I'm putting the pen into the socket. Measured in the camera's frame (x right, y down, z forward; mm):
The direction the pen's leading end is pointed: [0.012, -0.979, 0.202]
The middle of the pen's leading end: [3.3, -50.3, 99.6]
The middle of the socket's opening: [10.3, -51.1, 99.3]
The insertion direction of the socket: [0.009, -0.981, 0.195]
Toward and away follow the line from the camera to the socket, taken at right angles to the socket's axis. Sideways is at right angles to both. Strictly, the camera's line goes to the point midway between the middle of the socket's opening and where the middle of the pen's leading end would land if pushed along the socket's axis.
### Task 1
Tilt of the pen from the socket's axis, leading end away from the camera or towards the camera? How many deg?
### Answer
0 degrees
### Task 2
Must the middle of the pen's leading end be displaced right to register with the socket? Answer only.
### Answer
Yes
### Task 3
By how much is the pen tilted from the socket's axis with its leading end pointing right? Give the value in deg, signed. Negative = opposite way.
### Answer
0
